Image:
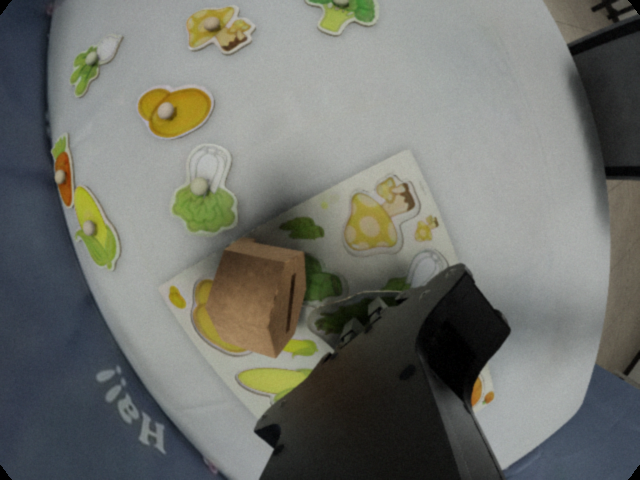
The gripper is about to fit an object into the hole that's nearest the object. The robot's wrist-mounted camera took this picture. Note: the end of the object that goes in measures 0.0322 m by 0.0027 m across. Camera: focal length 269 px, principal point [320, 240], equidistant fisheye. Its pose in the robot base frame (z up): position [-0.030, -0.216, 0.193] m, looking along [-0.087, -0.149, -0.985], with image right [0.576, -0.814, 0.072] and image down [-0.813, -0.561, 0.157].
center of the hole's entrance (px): [290, 304]
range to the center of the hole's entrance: 15.6 cm
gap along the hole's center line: 11.7 mm
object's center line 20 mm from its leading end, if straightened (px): [342, 327]
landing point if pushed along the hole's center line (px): [287, 314]

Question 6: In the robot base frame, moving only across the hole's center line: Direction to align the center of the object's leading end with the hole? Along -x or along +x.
+x

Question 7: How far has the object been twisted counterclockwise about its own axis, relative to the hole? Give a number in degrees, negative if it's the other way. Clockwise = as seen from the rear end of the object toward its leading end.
-7

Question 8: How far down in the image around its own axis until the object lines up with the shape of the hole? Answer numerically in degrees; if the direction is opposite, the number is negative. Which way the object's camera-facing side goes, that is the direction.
7

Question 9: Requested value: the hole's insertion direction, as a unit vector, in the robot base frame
[-0.44, 0.84, -0.30]

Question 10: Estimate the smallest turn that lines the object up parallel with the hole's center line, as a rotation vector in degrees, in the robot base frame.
[0, 0, -1]

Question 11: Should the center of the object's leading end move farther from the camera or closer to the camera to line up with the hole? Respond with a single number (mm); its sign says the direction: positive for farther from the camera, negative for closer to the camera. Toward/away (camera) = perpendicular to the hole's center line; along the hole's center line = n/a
0.9

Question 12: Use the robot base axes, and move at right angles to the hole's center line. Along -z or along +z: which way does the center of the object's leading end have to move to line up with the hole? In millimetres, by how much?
-z, 3.4 mm
